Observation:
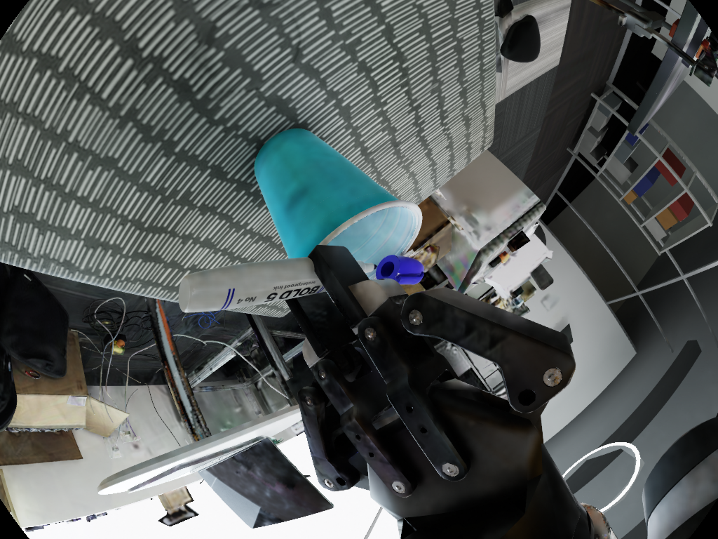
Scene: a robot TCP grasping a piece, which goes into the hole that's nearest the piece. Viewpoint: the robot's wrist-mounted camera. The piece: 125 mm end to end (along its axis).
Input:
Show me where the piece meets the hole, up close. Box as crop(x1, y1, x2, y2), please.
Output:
crop(330, 200, 430, 300)
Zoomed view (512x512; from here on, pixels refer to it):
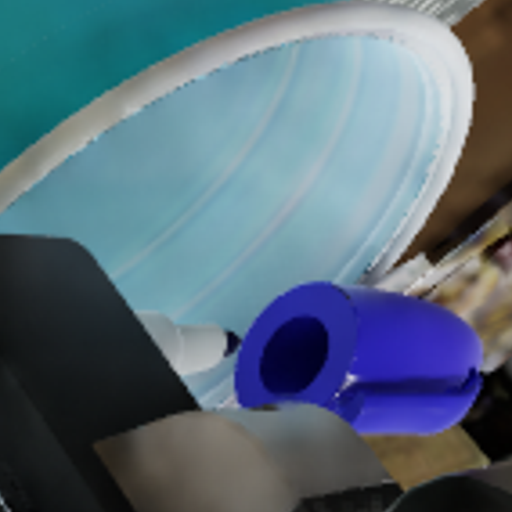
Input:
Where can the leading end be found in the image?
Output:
(239, 342)
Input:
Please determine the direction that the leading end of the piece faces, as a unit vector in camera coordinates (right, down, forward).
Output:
[0.53, -0.08, 0.84]
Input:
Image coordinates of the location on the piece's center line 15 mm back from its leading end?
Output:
(176, 351)
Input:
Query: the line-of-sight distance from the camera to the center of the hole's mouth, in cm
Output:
20.1 cm
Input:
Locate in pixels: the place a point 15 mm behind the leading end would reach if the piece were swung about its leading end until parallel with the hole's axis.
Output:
(168, 339)
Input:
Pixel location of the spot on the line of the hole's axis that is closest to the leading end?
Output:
(226, 355)
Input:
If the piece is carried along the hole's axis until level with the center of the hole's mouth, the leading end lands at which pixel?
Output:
(306, 344)
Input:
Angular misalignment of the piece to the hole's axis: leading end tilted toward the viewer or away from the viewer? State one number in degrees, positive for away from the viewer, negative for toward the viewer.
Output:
4
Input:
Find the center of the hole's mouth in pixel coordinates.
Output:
(294, 356)
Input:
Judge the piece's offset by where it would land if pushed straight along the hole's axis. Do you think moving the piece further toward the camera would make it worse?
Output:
Yes
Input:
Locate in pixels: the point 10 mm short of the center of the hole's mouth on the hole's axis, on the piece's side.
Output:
(254, 355)
